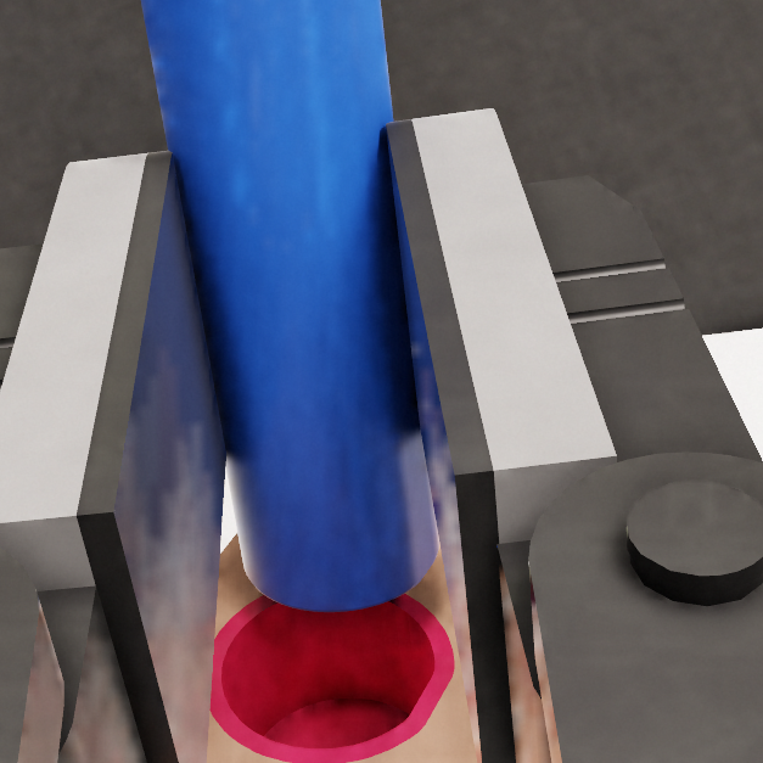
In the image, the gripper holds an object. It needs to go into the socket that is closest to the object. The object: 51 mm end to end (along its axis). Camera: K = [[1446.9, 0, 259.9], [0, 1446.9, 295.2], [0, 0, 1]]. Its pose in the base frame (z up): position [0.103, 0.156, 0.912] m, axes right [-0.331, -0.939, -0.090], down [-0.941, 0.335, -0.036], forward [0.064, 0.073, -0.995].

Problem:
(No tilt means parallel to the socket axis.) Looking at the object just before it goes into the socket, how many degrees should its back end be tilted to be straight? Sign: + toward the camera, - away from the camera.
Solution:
+6°
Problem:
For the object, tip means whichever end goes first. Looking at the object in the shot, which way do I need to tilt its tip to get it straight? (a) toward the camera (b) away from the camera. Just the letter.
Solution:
b
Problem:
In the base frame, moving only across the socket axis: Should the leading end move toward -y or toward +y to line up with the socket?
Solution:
+y
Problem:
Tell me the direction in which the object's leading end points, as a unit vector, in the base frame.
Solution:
[-0.86, 0.20, -0.47]
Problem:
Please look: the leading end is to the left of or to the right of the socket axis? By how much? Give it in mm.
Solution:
2.2 mm right
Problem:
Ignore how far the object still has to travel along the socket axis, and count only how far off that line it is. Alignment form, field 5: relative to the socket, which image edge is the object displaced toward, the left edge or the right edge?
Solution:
Right edge
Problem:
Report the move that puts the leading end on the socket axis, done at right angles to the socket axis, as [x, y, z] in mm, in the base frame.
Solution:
[-3.1, 2.5, 5.3]
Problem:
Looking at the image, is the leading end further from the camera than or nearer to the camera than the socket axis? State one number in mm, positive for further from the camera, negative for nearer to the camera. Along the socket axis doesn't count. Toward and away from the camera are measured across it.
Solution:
6.3
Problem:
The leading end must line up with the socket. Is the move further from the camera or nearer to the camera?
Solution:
Nearer
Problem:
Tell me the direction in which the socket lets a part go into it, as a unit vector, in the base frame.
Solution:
[-0.81, 0.19, -0.56]
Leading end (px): [341, 558]
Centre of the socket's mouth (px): [327, 665]
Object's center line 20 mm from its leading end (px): [306, 313]
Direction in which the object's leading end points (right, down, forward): [0.14, 0.89, 0.43]
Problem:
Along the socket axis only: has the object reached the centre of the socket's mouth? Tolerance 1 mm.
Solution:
No
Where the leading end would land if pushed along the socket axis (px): [347, 598]
